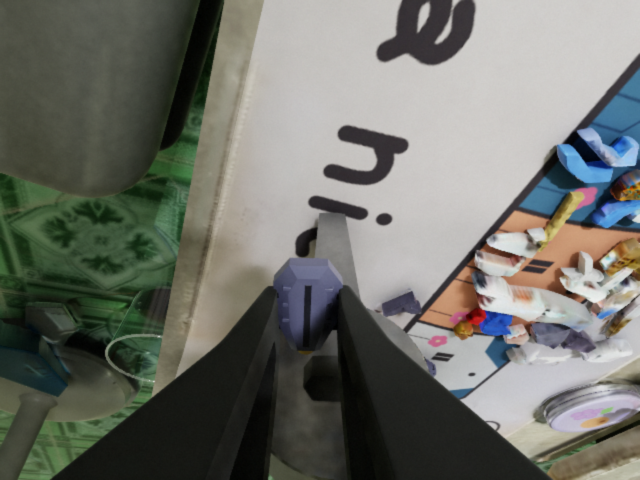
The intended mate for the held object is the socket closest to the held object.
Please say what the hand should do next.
Swing the held object's tail end 18° towards the camera, pivoting on its leading end. Move the held object 10.8 mm right. Then push it straight in.
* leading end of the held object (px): (305, 348)
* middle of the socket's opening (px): (338, 377)
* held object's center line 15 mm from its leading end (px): (307, 305)
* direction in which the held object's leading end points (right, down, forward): [-0.04, 0.89, 0.45]
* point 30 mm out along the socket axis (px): (347, 323)
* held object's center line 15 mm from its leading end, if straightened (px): (306, 318)
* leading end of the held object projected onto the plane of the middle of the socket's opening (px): (304, 377)
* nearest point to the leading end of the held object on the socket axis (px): (343, 349)
